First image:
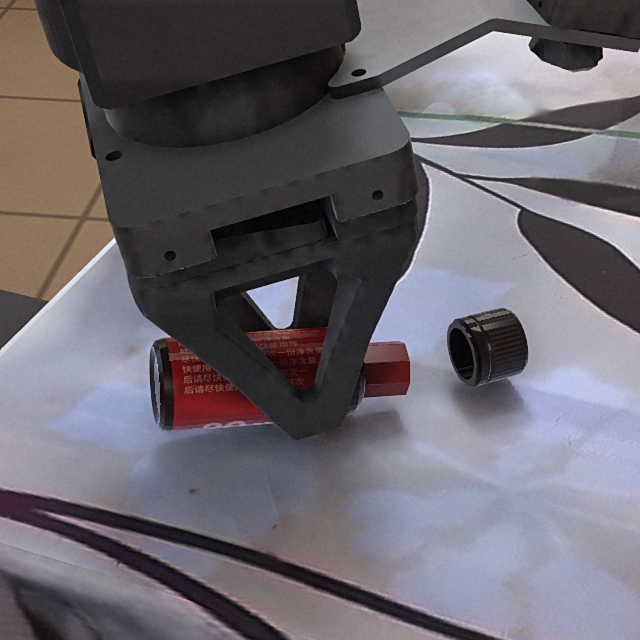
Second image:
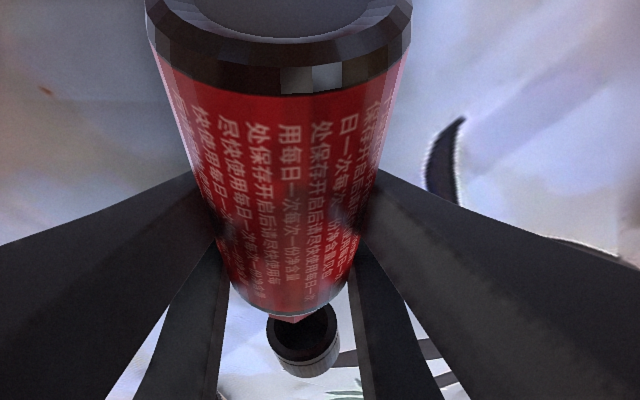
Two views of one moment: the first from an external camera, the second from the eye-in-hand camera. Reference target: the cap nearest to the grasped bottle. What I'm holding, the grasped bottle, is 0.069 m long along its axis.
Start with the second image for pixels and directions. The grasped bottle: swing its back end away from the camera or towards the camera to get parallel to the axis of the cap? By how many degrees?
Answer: Away, 8°
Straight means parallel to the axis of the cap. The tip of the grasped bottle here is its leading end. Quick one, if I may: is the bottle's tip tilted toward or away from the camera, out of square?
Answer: Away
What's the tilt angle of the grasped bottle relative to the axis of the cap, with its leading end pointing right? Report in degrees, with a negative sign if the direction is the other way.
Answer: -7
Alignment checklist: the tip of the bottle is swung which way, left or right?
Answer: left
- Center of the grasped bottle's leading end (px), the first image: (402, 367)
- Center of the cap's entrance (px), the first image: (461, 353)
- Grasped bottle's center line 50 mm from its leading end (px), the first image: (224, 380)
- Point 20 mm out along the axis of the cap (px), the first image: (396, 370)
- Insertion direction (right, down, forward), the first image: [0.93, -0.23, 0.30]
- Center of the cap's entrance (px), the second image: (300, 322)
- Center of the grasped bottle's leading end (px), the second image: (290, 291)
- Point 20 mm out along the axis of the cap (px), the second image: (288, 286)
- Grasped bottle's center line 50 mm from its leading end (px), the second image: (286, 134)
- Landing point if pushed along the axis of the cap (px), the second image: (301, 324)
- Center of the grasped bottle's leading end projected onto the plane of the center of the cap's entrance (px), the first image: (461, 352)
